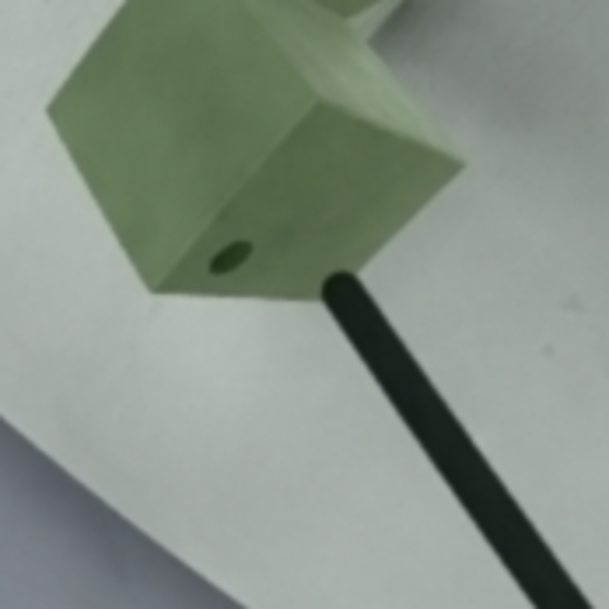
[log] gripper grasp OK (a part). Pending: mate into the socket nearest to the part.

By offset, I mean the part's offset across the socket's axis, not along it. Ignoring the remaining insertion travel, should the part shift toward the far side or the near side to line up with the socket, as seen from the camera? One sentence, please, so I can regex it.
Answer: It should shift toward the near side.

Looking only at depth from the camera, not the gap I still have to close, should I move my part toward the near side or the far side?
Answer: Toward the near side.

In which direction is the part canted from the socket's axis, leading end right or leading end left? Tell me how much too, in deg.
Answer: Right, 2°

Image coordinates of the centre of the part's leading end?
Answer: x=331, y=276

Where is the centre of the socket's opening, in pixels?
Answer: x=230, y=257

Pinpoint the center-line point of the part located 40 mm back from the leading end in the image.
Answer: x=500, y=518

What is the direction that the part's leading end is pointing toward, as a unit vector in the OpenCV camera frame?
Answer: [-0.58, -0.79, 0.23]

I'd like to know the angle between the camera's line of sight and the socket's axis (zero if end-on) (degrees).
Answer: 62°

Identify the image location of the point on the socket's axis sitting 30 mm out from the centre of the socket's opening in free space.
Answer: x=352, y=435

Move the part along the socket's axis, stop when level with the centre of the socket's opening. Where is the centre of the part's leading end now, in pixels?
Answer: x=296, y=228
